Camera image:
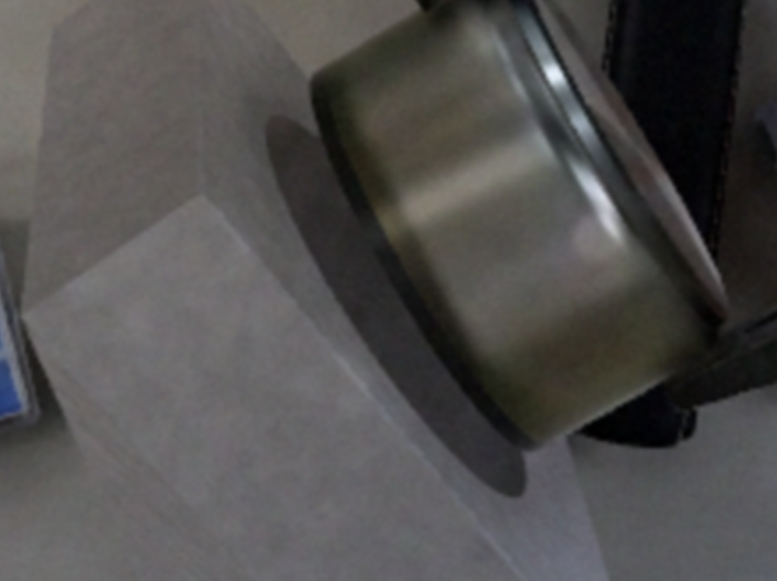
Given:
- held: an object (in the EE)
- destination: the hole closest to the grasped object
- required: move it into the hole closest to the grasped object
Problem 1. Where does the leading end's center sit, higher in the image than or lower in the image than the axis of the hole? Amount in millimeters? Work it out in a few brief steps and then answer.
Leading end at (426, 258), hole at (398, 301)
Gap along the axis ≈ 6.4 mm
Pushed straight in, it lands at (394, 279)
Its miss has a component of 20.8 px toward the top of the picture
Scale that way ≈ 6.25 px/mm
Offset = 20.8 / 6.25 = 3.3 mm
=> 3.3 mm higher
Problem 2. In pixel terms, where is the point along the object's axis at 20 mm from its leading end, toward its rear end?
(532, 196)
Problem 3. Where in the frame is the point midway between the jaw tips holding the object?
(546, 194)
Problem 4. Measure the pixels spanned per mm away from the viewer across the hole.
1.3
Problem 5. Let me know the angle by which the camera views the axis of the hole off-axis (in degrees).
78
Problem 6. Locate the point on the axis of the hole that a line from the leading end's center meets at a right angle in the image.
(430, 280)
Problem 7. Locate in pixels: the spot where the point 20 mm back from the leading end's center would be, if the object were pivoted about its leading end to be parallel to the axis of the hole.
(528, 190)
